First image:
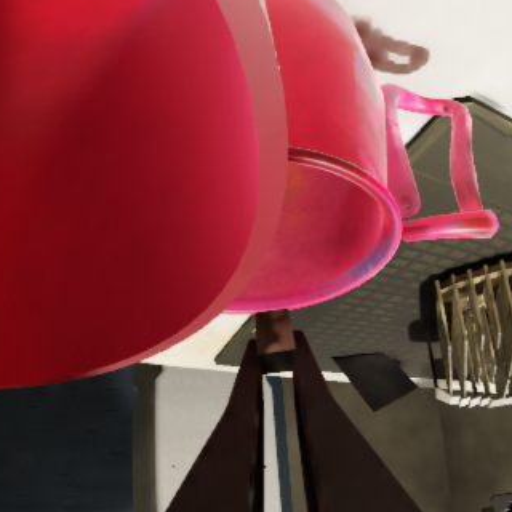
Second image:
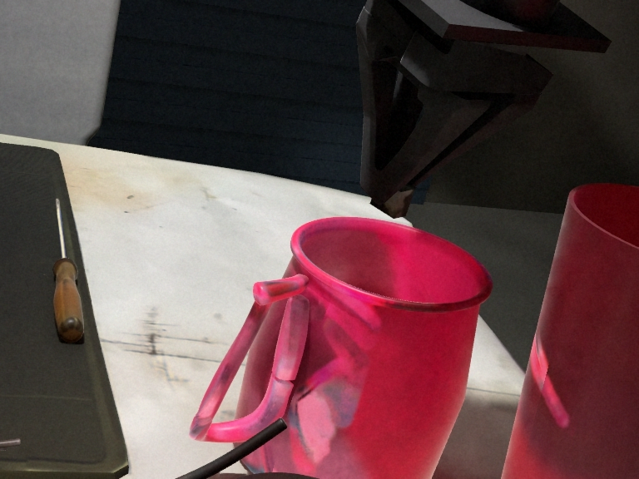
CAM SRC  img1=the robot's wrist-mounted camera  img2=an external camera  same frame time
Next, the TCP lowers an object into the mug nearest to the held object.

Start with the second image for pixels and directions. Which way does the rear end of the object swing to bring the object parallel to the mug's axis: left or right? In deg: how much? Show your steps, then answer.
Leading end at (388, 209)
10 mm back along its center line: (395, 189)
If it were straight, that would be at (393, 188)
The difference has a component of 1.3 px right
At about 2.28 px/mm, that's 1.3 / 2.28 = 0.6 mm
Its rear end leans asin(0.6 / 10) = 3° that way, so its leading end points left
Answer: left, 3 deg
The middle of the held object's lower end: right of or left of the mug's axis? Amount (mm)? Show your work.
Leading end at (388, 209), mug at (392, 259)
Gap along the axis ≈ 22.4 mm
Pushed straight in, it lands at (376, 255)
Its miss has a component of 16.0 px left
Scale that way ≈ 2.23 px/mm
Offset = 16.0 / 2.23 = 7.2 mm
Answer: left, 7.2 mm
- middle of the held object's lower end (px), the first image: (272, 322)
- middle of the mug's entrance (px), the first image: (252, 251)
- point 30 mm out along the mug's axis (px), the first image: (256, 340)
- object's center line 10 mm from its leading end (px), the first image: (274, 352)
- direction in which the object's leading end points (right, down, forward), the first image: [-0.09, -0.92, 0.39]
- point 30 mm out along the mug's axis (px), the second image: (408, 197)
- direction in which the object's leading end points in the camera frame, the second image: [-0.26, 0.88, 0.40]
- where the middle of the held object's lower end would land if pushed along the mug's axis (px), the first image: (268, 259)
